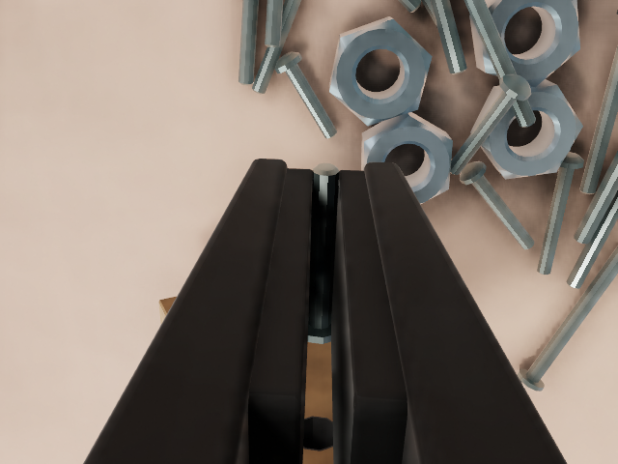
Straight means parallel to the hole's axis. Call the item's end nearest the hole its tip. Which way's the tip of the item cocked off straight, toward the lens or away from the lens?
Away
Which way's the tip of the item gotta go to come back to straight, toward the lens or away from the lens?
Toward
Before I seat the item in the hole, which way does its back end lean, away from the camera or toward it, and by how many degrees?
Toward the camera, by 8 degrees.
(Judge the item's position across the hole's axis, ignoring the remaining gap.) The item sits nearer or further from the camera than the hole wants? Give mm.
Nearer, 3.8 mm.
